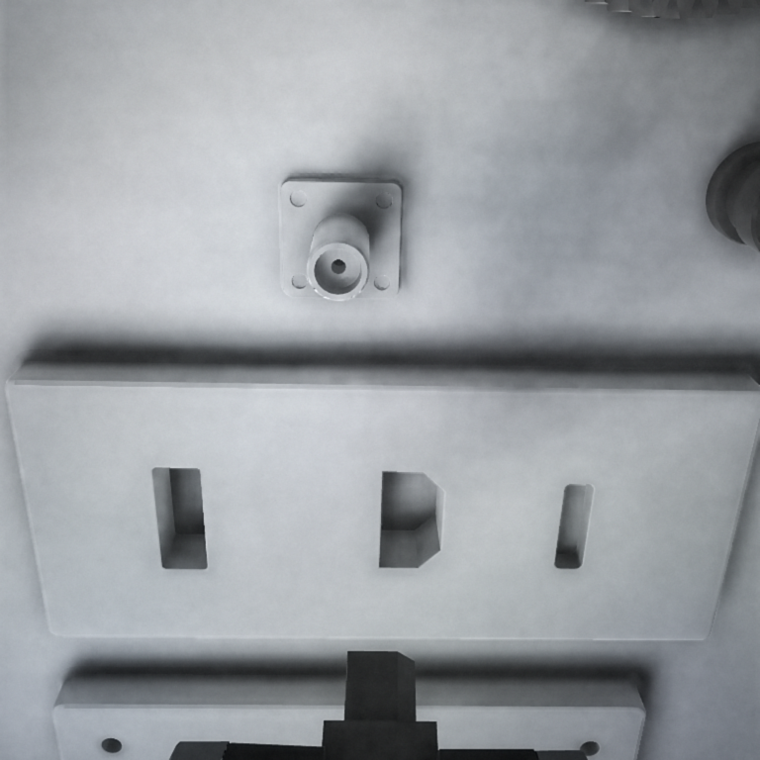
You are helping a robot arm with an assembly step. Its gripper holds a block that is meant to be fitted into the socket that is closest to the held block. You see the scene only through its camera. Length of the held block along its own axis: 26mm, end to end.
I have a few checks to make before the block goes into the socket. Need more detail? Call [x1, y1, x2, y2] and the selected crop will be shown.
[140, 300, 600, 760]
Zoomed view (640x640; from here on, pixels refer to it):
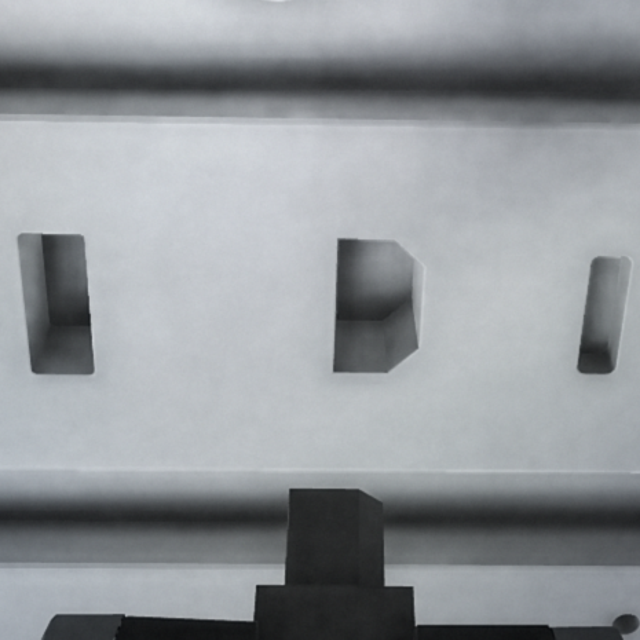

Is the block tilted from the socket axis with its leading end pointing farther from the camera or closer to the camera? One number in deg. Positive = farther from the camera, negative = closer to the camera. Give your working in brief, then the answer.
If it were straight, the block would be seen about 45° from end-on
It's seen about 59° from end-on
Its back end leans 59 - 45 = 14° farther from the camera, so its leading end points closer to the camera
Answer: -14

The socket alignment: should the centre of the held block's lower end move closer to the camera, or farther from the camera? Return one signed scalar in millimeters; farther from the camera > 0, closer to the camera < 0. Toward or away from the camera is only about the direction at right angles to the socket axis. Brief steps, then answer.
Leading end at (336, 542), socket at (377, 309)
Gap along the axis ≈ 34.4 mm
Pushed straight in, it lands at (331, 321)
Its miss has a component of 9.9 px farther from the camera
Scale that way ≈ 7.09 px/mm
Offset = 9.9 / 7.09 = 1.4 mm
Answer: -1.4

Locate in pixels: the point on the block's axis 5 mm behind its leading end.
(335, 594)

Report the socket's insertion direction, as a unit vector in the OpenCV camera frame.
[-0.02, -0.41, 0.91]

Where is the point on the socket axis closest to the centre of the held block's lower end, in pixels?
(396, 527)

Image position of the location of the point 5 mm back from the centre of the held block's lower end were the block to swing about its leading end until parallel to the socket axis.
(337, 585)
